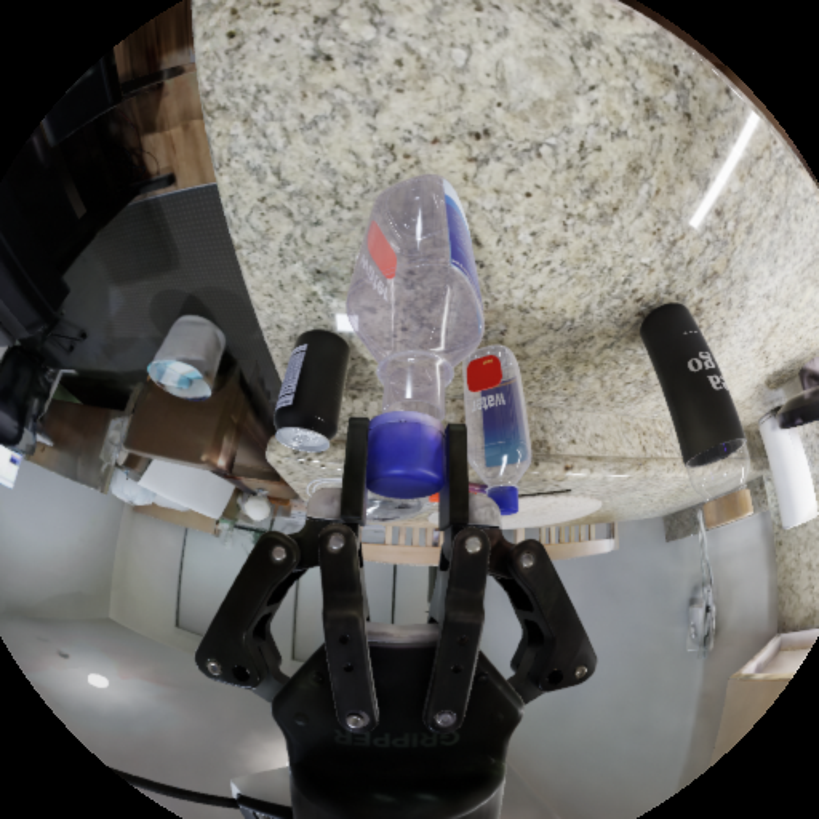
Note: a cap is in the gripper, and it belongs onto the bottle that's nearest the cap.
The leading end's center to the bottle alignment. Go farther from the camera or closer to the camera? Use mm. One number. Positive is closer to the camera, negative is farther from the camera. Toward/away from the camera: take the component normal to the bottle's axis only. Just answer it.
0.6
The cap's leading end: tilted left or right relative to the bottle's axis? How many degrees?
1° left
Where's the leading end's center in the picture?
(405, 431)
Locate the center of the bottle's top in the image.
(413, 414)
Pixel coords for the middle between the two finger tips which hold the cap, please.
(404, 429)
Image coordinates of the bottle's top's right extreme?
(445, 416)
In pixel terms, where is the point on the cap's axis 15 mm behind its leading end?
(404, 467)
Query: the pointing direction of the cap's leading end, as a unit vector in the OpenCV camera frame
[0.02, -0.84, 0.54]
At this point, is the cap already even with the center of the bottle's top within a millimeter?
no
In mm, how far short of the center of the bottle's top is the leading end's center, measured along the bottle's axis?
7.3 mm
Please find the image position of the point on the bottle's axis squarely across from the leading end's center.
(412, 431)
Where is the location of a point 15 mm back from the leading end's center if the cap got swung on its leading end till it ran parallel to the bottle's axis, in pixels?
(403, 468)
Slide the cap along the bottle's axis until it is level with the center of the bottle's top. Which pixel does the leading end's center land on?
(406, 414)
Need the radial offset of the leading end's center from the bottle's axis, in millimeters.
3.0
